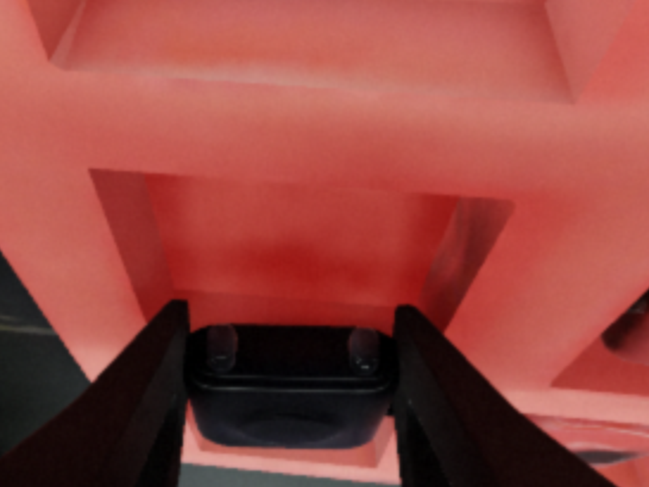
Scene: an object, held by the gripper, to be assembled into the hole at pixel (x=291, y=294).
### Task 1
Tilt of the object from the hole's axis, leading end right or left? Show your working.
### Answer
Leading end at (289, 368)
10 mm back along its center line: (288, 428)
If it were straight, that would be at (284, 428)
The difference has a component of 4.1 px right
At about 5.95 px/mm, that's 4.1 / 5.95 = 0.7 mm
Its back end leans asin(0.7 / 10) = 4° that way, so its leading end points left
=> left

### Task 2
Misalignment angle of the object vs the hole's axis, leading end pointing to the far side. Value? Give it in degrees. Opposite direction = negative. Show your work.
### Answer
Leading end at (289, 368)
10 mm back along its center line: (288, 428)
If it were straight, that would be at (284, 428)
The difference has a component of 0.2 px to the near side
At about 1.56 px/mm, that's 0.2 / 1.56 = 0.1 mm
Its back end leans asin(0.1 / 10) = 1° that way, so its leading end points to the far side
=> +1

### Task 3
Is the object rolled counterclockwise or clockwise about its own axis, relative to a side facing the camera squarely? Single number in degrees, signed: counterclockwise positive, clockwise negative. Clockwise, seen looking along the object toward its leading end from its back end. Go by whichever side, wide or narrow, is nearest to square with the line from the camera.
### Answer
-1

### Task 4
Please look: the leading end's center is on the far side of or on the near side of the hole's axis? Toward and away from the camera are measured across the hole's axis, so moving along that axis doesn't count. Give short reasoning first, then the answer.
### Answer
Leading end at (289, 368), hole at (291, 294)
Gap along the axis ≈ 1.4 mm
Pushed straight in, it lands at (289, 360)
Its miss has a component of 64.5 px to the far side
Scale that way ≈ 2.31 px/mm
Offset = 64.5 / 2.31 = 27.9 mm
=> far side
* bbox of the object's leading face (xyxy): [181, 319, 404, 405]
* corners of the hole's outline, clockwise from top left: (83, 163), (520, 197), (422, 376), (156, 352)
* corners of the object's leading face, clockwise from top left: (181, 319), (404, 324), (371, 405), (201, 401)
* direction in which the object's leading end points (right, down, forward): [0.02, -0.76, 0.65]
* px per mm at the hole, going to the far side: 2.9
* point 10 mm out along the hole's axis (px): (286, 363)
